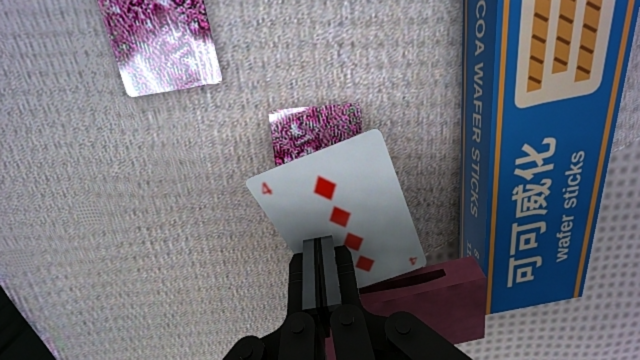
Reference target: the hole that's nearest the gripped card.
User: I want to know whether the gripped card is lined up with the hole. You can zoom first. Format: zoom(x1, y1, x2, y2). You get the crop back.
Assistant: zoom(210, 70, 490, 350)
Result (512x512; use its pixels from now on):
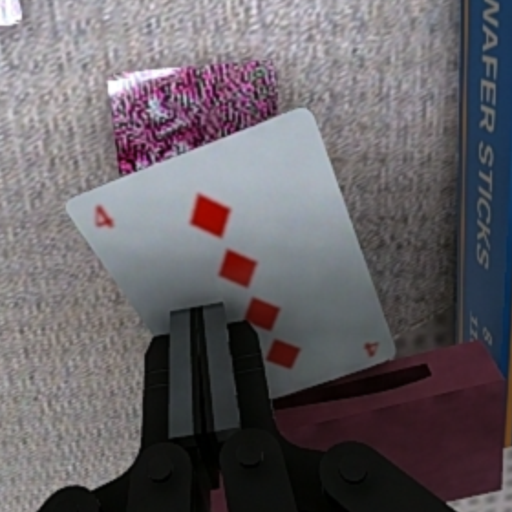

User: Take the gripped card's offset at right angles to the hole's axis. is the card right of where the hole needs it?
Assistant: no

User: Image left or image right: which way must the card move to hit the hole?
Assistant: Image right

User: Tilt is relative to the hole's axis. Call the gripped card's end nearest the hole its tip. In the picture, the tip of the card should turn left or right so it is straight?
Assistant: left

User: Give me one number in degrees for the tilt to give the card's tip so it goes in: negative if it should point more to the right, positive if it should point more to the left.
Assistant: +8°

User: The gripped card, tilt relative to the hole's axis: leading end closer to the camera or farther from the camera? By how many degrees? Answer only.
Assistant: 0°

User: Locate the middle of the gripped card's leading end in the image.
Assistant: (302, 388)

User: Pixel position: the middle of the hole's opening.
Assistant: (325, 396)

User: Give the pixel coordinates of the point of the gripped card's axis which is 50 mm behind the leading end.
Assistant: (241, 272)

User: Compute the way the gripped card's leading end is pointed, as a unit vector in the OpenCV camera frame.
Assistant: [0.39, 0.73, 0.56]

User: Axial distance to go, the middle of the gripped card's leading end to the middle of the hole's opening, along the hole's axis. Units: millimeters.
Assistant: 5.3 mm

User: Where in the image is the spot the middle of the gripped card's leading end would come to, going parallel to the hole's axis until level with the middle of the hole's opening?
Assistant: (305, 399)

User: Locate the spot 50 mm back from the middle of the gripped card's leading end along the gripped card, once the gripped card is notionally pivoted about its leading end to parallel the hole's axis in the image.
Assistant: (267, 264)

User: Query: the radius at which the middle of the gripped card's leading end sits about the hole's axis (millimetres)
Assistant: 5.8 mm
